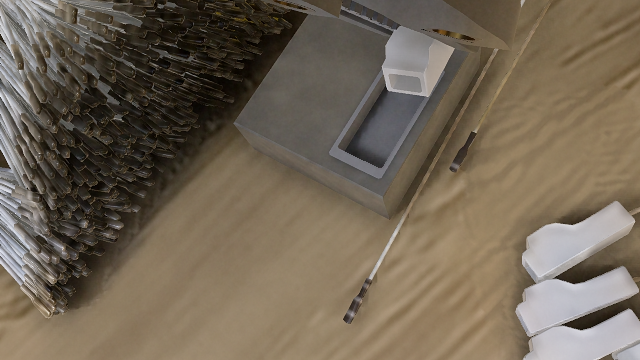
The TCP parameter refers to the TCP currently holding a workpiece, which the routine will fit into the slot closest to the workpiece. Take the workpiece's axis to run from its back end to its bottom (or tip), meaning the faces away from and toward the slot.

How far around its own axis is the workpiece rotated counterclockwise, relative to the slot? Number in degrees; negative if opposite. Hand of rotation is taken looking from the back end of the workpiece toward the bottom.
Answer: 8
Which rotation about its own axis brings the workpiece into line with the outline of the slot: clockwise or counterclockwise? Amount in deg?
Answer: clockwise, 8°
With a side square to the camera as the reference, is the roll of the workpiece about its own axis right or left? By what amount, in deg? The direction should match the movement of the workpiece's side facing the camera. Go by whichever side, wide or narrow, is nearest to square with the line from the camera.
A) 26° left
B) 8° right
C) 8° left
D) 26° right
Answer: A
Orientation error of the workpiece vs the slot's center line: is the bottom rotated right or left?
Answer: right
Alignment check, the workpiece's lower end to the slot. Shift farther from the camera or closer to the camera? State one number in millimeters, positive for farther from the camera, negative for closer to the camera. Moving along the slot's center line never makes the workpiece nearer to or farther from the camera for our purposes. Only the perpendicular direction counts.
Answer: 1.5
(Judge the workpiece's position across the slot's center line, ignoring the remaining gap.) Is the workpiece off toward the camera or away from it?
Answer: toward
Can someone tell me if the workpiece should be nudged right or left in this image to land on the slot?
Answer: It should be nudged left.
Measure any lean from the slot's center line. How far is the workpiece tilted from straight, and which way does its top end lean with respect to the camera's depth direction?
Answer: 18 degrees, top end away from the camera
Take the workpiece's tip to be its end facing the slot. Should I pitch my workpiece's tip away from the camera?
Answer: Yes.
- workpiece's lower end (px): (430,54)
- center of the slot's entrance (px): (387,112)
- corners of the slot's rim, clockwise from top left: (392,59), (437,76), (381,169), (336,147)
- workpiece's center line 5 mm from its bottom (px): (427,36)
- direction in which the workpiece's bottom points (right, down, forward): [0.27, 0.62, 0.74]
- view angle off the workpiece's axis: 52°
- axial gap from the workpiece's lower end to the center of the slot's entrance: 25.7 mm
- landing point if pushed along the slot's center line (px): (433,109)
